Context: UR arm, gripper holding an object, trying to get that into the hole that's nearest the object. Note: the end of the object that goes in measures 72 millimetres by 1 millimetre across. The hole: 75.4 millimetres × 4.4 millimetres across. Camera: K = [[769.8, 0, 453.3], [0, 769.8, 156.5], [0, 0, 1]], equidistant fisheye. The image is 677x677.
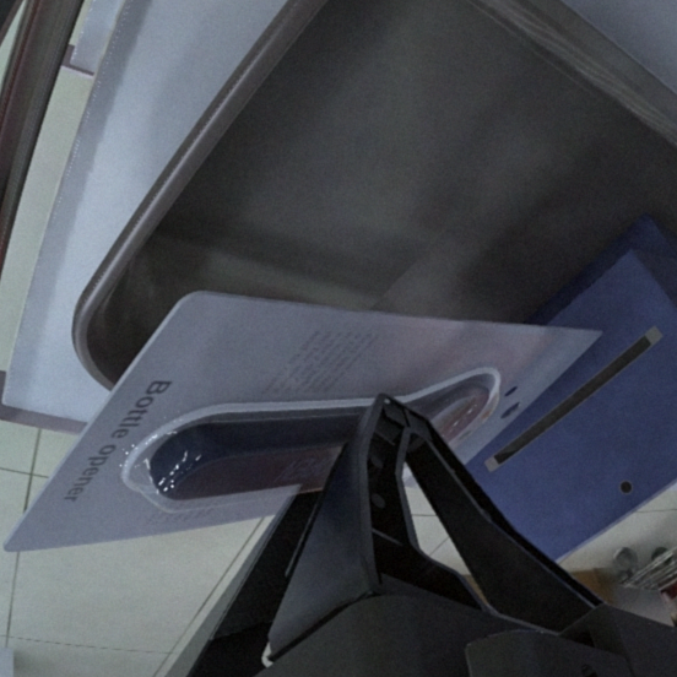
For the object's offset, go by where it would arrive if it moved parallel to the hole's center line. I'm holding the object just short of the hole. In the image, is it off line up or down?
up

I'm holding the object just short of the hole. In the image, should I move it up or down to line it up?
down

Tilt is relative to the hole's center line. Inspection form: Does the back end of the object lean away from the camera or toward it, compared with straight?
The back end leans 4° toward the camera.

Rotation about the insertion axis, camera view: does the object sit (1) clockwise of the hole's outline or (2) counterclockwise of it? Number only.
2
